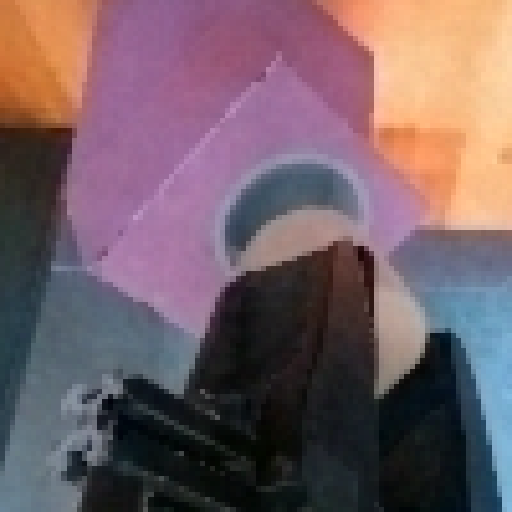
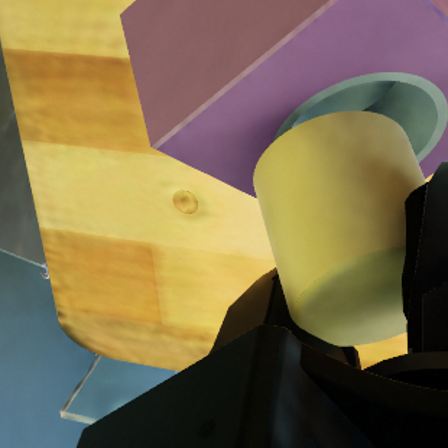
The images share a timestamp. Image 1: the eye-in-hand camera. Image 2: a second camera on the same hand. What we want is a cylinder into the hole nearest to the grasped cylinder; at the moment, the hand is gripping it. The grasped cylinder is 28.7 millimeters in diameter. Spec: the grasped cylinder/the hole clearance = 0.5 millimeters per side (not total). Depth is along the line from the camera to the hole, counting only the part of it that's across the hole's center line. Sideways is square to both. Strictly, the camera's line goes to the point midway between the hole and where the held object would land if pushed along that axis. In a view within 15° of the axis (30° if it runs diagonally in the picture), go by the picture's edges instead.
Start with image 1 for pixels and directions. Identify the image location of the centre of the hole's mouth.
(295, 229)
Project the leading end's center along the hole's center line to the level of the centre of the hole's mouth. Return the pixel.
(296, 258)
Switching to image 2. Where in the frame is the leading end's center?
(331, 166)
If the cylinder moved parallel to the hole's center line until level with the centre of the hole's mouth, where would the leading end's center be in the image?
(324, 145)
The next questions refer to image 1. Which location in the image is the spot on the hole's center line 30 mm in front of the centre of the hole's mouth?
(351, 307)
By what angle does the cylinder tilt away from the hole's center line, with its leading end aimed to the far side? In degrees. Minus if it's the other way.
-1
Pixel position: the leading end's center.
(304, 269)
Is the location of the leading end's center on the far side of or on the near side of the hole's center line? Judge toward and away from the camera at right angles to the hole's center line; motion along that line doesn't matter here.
far side
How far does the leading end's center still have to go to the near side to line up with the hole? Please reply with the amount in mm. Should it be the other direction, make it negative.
6
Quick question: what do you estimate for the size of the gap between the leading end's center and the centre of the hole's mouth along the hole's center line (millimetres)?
5 mm
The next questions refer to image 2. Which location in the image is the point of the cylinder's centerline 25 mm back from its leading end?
(371, 281)
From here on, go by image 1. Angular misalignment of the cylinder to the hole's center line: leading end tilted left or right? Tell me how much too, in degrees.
right, 1°
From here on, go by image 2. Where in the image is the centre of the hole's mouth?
(360, 138)
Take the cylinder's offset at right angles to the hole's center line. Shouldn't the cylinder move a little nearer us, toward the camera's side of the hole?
No
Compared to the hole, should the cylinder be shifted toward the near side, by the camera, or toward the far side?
Toward the far side, 2 mm.
